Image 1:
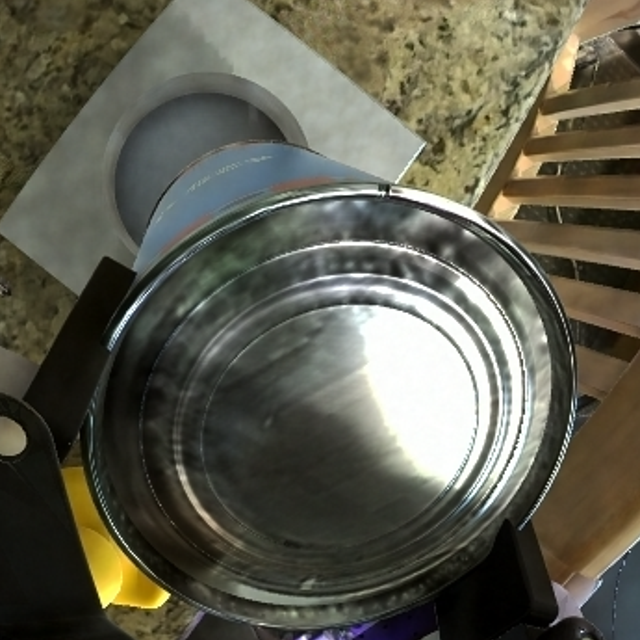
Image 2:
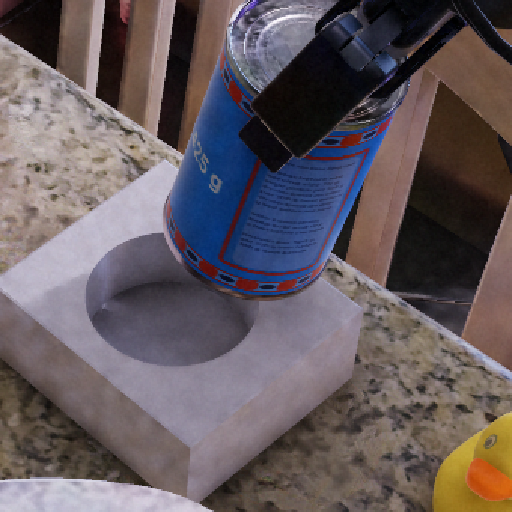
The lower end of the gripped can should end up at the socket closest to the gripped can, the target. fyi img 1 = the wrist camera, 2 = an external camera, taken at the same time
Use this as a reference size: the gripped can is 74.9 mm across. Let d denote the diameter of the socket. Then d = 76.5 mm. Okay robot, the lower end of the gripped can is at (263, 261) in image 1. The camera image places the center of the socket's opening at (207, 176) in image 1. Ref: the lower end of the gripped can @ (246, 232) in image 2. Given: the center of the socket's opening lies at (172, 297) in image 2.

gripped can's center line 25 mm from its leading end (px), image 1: (273, 283)
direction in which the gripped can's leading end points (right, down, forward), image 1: [-0.19, -0.21, 0.96]
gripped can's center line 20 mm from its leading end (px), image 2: (258, 203)
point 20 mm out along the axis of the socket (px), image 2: (174, 268)
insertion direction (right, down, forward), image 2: [-0.03, 0.62, 0.78]
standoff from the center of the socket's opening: 30 mm
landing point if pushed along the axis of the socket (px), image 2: (241, 277)
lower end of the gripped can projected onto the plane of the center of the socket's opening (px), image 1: (254, 257)
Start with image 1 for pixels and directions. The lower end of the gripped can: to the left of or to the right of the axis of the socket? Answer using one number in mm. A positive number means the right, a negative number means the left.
17
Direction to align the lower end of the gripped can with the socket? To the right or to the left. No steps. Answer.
left
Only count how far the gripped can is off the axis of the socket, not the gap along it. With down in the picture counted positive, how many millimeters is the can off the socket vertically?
29 mm
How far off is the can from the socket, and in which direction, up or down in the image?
29 mm down
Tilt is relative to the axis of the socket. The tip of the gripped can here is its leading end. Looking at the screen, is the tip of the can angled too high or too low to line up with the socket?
Too high
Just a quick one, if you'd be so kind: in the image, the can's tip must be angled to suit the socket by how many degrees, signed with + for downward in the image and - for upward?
+11°
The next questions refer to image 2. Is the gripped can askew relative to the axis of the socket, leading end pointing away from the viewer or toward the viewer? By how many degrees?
0°
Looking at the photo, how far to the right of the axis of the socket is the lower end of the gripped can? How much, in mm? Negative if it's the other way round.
30
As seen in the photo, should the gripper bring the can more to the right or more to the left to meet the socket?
It should bring it more to the left.
